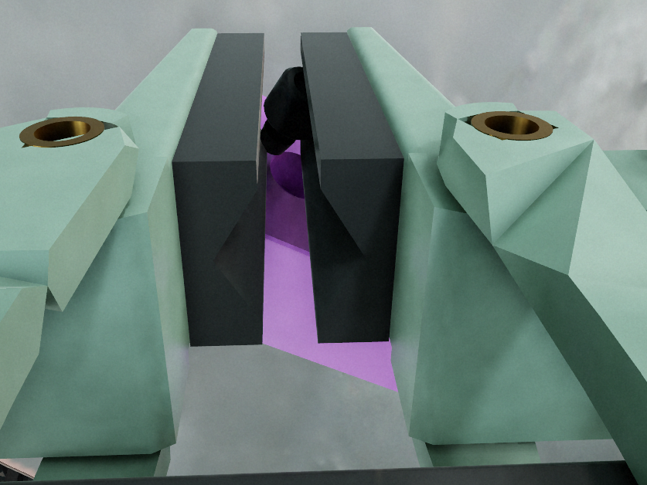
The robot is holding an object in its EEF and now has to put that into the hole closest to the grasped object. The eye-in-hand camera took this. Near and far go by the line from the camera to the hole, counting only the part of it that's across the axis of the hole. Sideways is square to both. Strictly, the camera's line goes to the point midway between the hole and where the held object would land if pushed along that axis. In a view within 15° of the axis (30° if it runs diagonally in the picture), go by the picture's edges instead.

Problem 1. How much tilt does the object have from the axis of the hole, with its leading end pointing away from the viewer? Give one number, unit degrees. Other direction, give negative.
0
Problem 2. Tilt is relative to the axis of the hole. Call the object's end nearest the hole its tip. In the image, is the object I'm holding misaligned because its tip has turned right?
No
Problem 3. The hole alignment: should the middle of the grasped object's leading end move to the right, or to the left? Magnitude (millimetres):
Right, 6.8 mm
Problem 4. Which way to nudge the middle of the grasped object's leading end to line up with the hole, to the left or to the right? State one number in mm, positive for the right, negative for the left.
+6.8
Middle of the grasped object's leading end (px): x=270, y=145
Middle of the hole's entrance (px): x=297, y=174
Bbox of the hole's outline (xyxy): [269, 151, 324, 199]
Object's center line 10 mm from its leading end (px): x=298, y=105
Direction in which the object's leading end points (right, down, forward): [-0.49, 0.60, 0.63]
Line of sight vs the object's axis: 51°
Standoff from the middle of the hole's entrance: 3.4 mm
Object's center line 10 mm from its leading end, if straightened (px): x=297, y=104
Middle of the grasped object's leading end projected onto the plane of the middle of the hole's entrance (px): x=262, y=157
